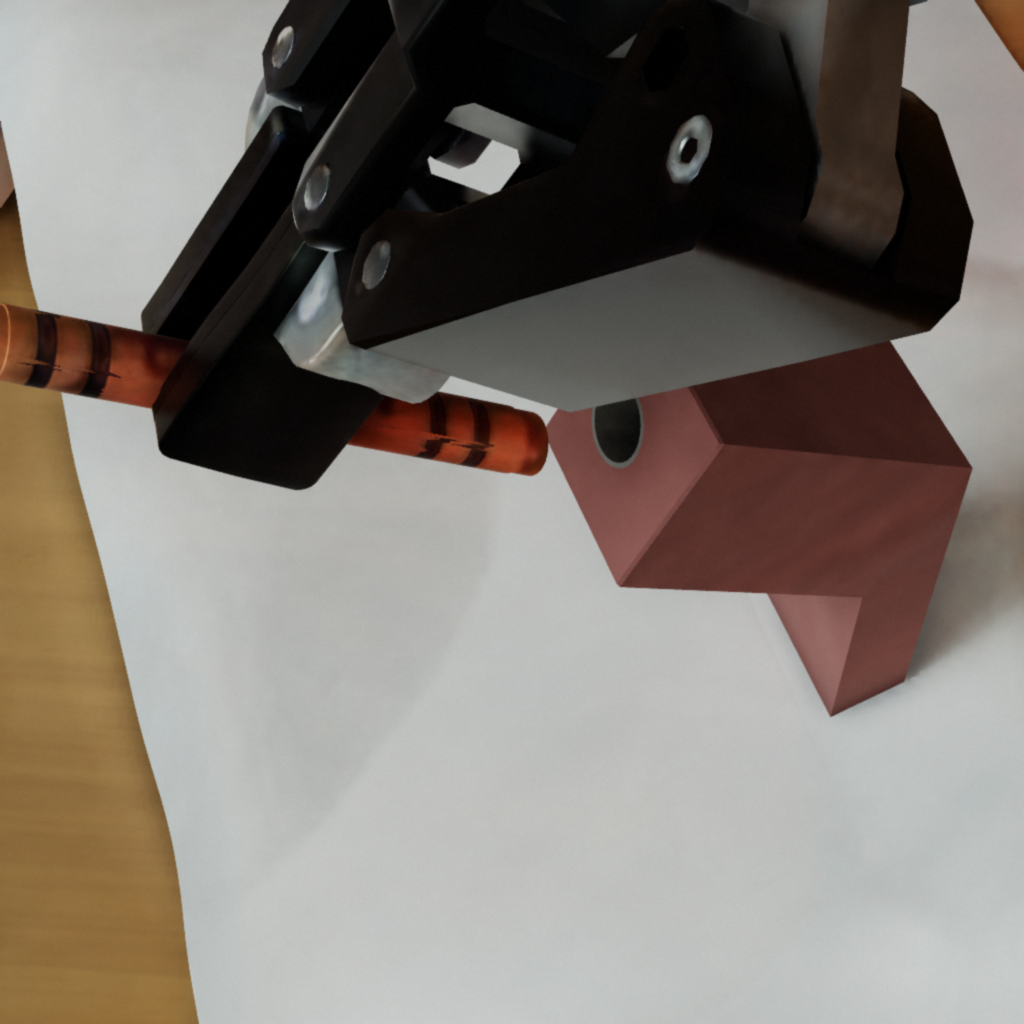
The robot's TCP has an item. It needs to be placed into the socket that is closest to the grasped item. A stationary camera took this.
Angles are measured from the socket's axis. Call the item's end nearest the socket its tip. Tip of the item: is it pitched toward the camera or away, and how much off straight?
Toward, 5°

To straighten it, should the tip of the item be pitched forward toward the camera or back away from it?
The tip should be pitched back away from the camera.

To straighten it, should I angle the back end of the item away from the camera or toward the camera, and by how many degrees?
Toward the camera, 5 degrees

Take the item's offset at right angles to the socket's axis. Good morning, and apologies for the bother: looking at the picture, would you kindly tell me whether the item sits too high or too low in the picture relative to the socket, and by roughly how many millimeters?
Too low, by 4.2 mm

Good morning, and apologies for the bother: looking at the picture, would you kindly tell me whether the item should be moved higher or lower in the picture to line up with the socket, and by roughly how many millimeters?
Higher, by 4.2 mm

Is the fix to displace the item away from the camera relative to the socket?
Yes

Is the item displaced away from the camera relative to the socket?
No

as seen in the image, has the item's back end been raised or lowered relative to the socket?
it's been raised.

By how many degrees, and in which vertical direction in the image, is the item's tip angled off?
5° down

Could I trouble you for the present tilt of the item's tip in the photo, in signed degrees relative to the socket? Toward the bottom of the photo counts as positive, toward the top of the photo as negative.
+5°
